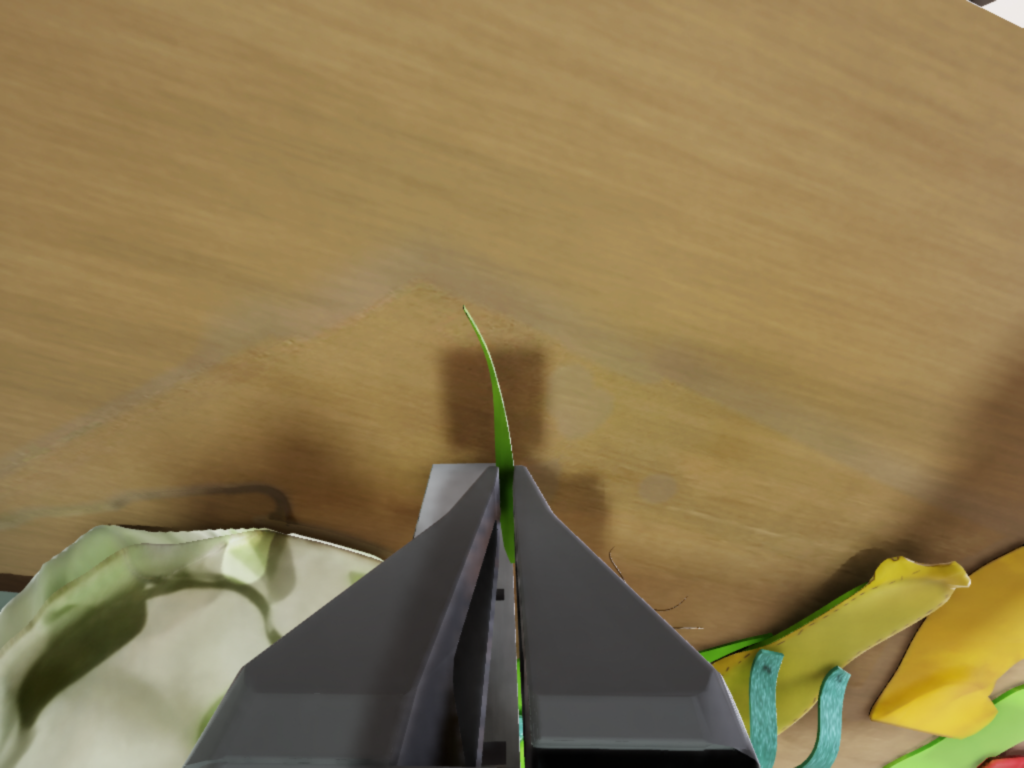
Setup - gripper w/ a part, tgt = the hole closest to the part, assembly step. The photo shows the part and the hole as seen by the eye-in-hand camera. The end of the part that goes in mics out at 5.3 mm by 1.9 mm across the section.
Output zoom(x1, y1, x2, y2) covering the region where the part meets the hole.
zoom(440, 460, 600, 620)
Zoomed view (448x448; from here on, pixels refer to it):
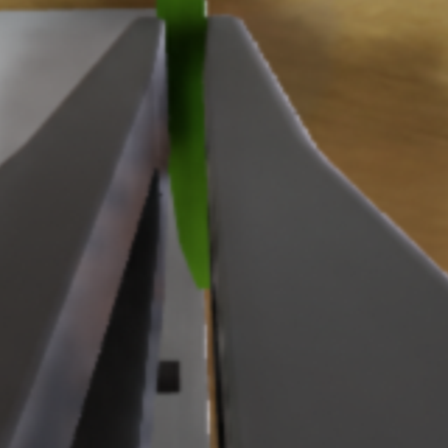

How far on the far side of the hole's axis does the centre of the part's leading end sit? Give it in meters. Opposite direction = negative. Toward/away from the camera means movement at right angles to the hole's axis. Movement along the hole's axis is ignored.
0.002

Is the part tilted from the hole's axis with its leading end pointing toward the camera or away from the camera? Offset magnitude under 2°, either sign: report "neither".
neither

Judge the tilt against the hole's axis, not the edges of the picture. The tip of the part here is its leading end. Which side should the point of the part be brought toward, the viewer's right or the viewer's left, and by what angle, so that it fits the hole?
The viewer's left, 5°

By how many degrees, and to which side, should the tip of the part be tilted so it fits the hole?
5° to the left

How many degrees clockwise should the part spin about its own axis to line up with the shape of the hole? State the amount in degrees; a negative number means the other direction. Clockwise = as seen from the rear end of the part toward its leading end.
-1
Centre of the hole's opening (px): [147, 377]
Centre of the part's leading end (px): [207, 282]
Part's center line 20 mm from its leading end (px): [190, 145]
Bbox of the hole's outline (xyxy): [113, 360, 180, 394]
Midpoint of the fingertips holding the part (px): [189, 65]
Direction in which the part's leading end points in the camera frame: [0.09, 0.91, 0.41]
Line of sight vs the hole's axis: 38°
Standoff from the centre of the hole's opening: 0.012 m
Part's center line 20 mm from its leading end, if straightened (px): [207, 142]
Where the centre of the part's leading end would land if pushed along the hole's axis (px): [206, 360]
